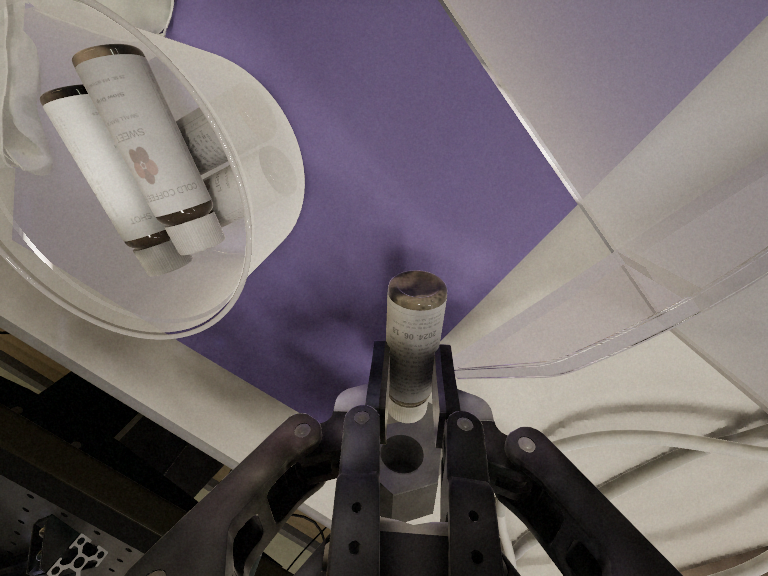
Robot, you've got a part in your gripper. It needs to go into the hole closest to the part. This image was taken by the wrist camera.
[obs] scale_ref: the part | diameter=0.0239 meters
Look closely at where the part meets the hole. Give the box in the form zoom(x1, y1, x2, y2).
zoom(270, 220, 570, 520)
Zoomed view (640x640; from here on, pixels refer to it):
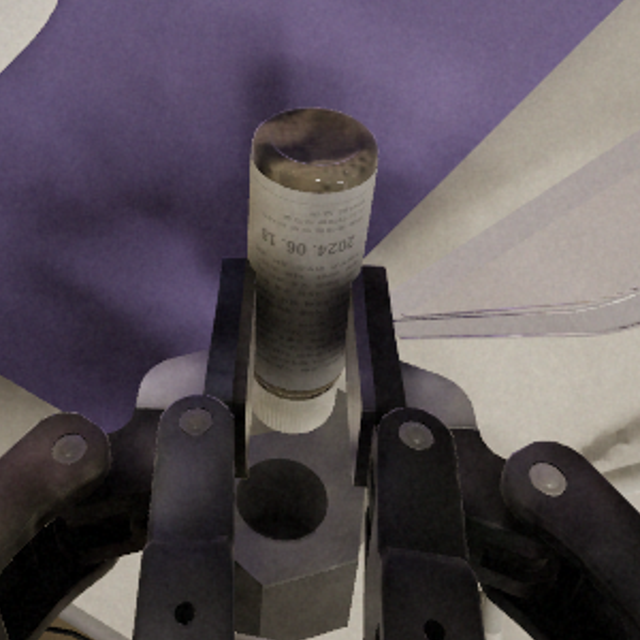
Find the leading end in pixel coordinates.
(291, 397)
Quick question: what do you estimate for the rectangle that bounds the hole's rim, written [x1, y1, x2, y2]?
[235, 458, 327, 540]
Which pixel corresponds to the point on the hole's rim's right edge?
(328, 503)
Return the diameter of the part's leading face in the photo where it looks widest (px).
86 px
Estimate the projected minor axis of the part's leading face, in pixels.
72 px
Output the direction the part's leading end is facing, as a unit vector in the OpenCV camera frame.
[-0.02, 0.82, 0.58]
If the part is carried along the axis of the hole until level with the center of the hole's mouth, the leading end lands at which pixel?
(283, 496)
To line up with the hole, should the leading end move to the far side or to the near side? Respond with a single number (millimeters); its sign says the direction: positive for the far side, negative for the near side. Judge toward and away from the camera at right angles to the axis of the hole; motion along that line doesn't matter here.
-0.4
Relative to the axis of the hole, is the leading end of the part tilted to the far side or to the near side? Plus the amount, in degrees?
Far side, 7°
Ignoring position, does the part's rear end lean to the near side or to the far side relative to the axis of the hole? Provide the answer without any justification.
Near side
